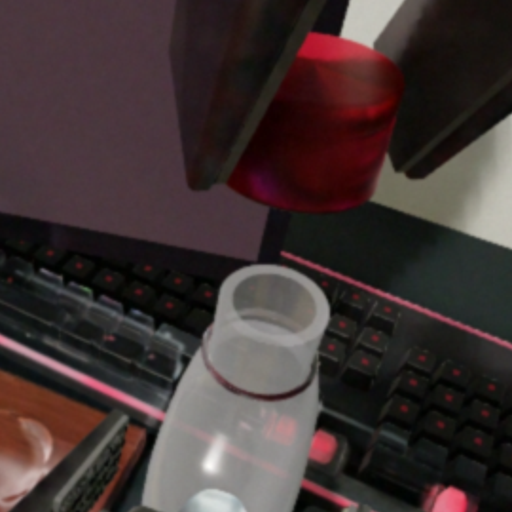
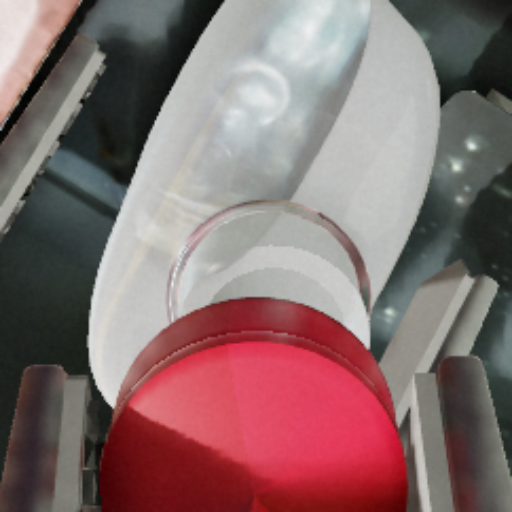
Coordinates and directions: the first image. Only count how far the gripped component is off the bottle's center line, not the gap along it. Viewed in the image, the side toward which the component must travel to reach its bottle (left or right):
Right
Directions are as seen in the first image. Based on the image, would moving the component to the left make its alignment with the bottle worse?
Yes
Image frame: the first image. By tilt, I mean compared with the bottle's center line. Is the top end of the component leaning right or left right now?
Left
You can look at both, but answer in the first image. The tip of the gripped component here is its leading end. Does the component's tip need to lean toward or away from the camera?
It needs to lean away from the camera.
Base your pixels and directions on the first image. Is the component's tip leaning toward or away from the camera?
It's leaning toward the camera.
